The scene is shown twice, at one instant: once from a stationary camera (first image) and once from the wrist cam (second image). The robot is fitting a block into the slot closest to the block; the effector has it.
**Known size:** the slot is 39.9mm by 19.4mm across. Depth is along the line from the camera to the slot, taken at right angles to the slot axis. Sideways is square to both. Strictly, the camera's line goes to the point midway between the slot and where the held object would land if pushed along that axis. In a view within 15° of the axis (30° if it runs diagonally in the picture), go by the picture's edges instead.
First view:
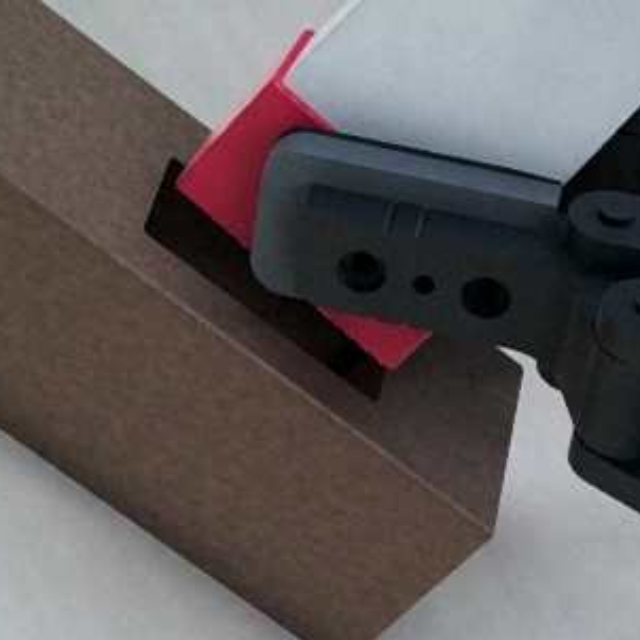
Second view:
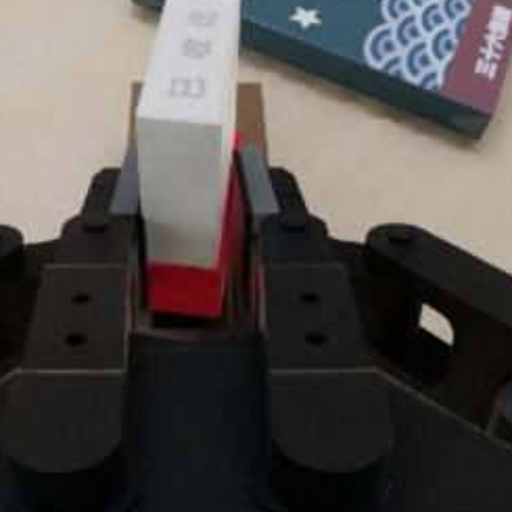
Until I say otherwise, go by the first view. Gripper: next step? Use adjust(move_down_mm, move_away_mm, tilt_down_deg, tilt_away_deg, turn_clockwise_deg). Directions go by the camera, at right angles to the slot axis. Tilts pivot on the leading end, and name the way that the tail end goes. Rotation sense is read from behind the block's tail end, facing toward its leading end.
adjust(0.2, -0.2, 1, 0, -8)
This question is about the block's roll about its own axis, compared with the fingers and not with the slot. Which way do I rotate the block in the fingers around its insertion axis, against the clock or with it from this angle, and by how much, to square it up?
Against the clock, 8°
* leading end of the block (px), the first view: [301, 249]
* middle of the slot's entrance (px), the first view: [273, 279]
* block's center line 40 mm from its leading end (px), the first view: [488, 59]
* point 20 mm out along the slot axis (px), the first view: [364, 188]
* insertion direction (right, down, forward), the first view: [-0.63, 0.57, 0.52]
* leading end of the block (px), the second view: [192, 243]
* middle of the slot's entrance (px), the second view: [191, 256]
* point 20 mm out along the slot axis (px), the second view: [191, 214]
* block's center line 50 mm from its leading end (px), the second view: [192, 106]
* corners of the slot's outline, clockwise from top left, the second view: [154, 190], [227, 190], [233, 328], [150, 329]
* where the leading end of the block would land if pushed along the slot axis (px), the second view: [192, 255]
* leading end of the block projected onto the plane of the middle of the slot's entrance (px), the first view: [273, 277]
